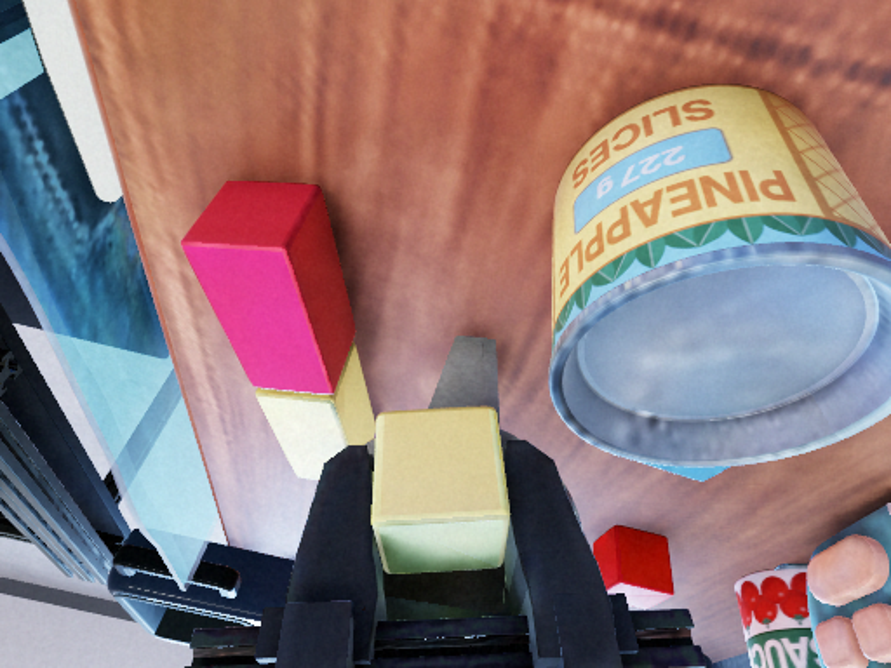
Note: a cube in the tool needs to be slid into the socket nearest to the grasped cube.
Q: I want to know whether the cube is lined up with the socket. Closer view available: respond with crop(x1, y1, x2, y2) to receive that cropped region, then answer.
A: crop(290, 328, 630, 668)
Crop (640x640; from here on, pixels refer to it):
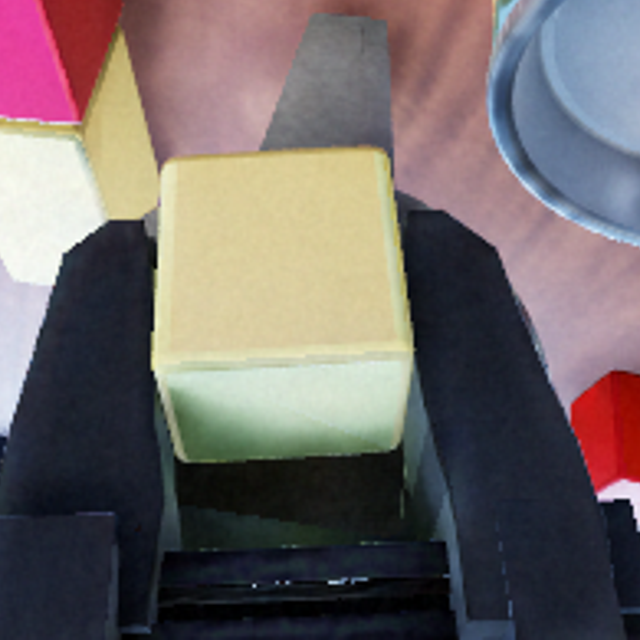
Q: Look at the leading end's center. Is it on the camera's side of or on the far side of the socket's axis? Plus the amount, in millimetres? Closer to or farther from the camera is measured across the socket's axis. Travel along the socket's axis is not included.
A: 4.6 mm to the far side
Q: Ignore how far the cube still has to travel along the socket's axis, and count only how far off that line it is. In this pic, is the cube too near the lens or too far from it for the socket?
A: Too far
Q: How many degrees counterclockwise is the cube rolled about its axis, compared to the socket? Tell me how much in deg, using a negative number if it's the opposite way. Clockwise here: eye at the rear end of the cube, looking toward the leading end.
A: 12
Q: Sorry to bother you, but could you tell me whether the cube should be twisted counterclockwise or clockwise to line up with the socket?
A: Clockwise
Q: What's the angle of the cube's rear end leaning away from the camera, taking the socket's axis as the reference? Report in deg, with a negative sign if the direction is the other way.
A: 1
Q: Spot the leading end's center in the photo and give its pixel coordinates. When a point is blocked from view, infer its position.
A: [284, 354]
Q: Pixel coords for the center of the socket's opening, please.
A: [287, 388]
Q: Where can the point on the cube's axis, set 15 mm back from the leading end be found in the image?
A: [281, 302]
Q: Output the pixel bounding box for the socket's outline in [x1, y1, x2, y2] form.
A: [136, 264, 420, 540]
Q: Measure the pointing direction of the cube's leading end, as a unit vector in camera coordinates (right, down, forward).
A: [0.02, 0.69, 0.72]
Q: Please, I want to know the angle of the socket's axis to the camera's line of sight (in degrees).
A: 22
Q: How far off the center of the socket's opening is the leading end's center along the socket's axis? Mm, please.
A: 0.8 mm
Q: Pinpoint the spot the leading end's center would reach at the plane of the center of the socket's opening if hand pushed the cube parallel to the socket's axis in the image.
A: [284, 357]
